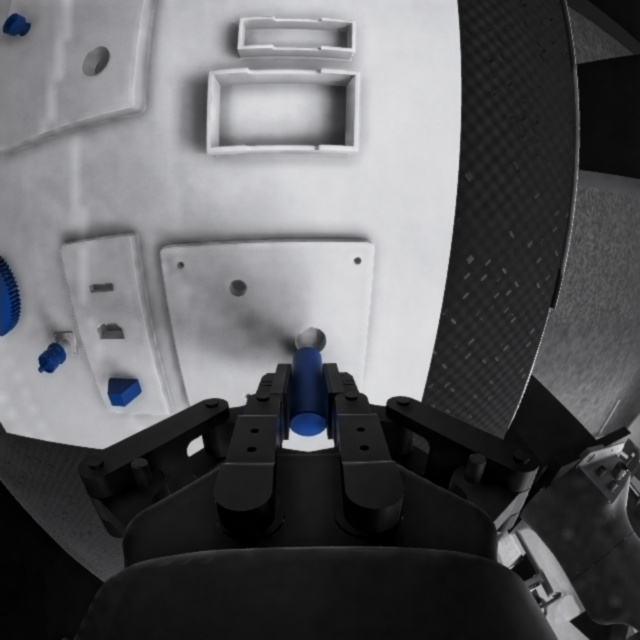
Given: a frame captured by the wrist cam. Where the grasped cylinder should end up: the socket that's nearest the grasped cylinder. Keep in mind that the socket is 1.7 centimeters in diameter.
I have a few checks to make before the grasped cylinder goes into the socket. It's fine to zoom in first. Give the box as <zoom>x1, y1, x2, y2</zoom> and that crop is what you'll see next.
<zoom>230, 290, 380, 440</zoom>
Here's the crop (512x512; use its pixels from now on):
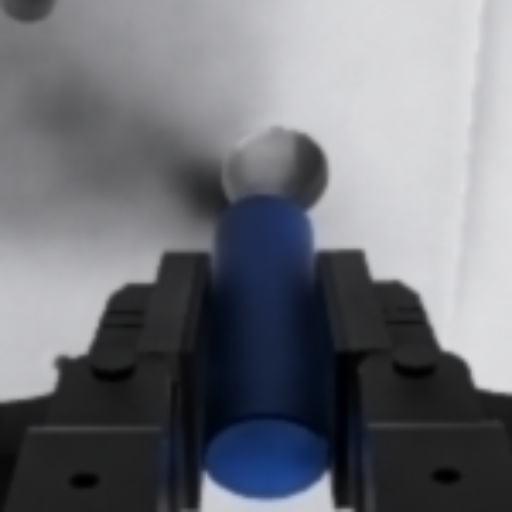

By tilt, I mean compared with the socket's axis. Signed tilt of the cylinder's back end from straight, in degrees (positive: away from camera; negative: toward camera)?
+2.8°

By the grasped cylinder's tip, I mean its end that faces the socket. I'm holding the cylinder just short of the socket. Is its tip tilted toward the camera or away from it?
Toward the camera.

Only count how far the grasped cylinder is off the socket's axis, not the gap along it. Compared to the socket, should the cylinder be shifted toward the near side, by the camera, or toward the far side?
Toward the near side, 6.7 mm.

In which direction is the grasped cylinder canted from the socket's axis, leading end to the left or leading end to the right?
Right

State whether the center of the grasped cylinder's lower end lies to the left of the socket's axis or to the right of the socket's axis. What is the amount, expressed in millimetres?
Left, 3.5 mm

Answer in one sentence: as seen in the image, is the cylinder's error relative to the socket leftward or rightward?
Its error is leftward.
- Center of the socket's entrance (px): (275, 176)
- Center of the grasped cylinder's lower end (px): (263, 234)
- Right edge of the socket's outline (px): (328, 167)
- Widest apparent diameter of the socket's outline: 106 px
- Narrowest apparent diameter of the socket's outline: 92 px
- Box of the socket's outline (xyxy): [222, 128, 327, 221]
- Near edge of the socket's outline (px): (267, 129)
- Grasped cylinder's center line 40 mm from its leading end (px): (265, 410)
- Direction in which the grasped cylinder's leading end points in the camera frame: [-0.04, -0.48, 0.88]
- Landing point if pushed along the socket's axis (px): (260, 214)
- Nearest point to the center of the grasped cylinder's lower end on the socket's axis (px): (279, 195)
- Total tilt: 5.6°
